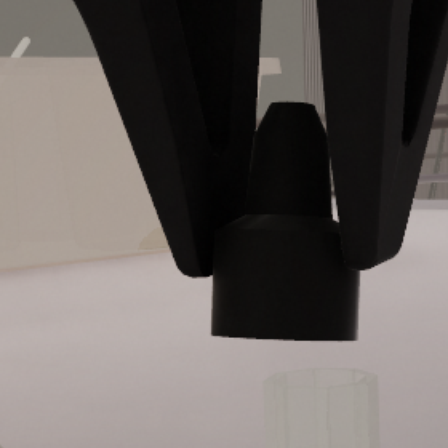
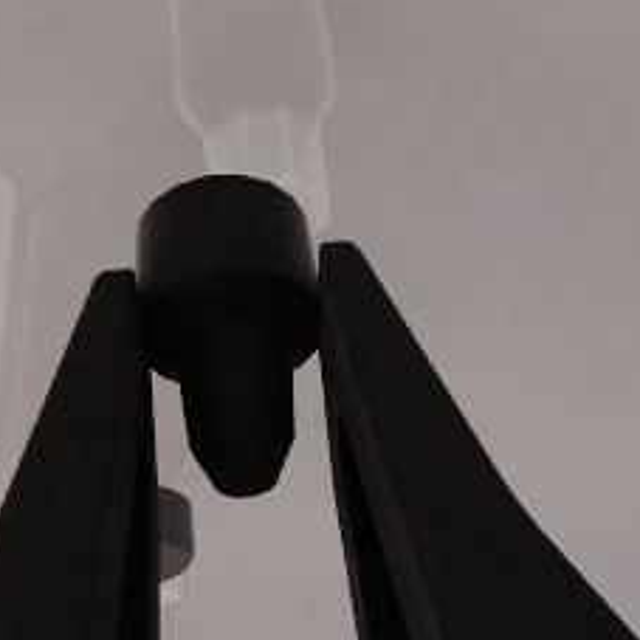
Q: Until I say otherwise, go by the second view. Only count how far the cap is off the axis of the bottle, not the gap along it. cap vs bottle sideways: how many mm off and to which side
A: 5 mm, left
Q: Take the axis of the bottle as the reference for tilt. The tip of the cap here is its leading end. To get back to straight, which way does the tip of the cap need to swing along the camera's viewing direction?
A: Toward the camera
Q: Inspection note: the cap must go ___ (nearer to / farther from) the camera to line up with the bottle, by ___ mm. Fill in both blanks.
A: Farther from, 2 mm
